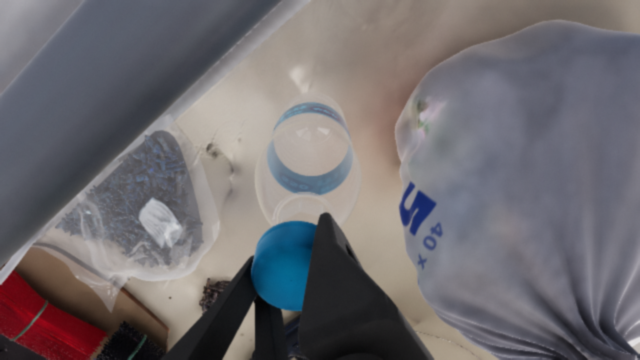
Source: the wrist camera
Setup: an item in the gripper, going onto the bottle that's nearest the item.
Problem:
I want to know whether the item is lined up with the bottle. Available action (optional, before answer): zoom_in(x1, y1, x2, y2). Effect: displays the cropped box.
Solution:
zoom_in(230, 170, 390, 330)
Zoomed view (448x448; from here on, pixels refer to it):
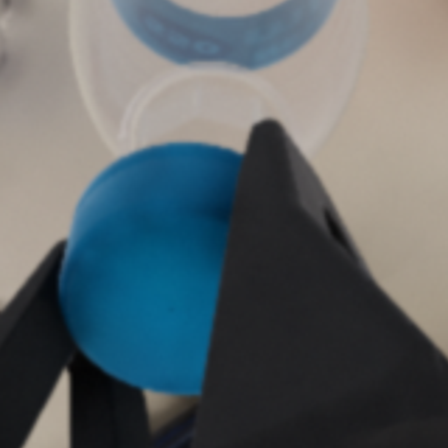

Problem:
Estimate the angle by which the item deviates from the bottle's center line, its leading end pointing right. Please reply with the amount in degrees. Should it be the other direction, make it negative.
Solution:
+0.2

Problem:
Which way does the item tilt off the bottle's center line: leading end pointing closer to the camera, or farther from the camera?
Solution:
closer

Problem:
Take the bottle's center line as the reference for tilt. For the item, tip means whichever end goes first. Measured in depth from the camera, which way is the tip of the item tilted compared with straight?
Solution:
Toward the camera

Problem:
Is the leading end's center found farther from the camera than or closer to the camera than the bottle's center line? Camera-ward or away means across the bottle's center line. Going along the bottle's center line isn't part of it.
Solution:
closer

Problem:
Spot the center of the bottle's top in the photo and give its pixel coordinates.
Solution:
[207, 186]

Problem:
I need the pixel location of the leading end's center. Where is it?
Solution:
[189, 238]

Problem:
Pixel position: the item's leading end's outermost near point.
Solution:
[197, 140]

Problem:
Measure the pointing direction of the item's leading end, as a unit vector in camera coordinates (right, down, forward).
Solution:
[0.01, -0.46, 0.89]

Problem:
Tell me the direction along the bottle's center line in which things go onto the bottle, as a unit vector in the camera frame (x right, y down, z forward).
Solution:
[0.00, -0.36, 0.93]

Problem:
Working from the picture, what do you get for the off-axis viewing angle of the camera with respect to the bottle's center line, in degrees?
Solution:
29.3°

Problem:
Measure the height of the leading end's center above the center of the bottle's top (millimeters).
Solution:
19.2 mm

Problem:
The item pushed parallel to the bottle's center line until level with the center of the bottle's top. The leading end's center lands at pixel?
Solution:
[195, 172]

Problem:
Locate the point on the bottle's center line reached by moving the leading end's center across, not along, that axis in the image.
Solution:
[202, 253]

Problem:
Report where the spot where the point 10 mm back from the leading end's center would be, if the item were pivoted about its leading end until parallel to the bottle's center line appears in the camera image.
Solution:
[185, 279]

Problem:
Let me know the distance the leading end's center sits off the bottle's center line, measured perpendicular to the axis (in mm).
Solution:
3.1 mm
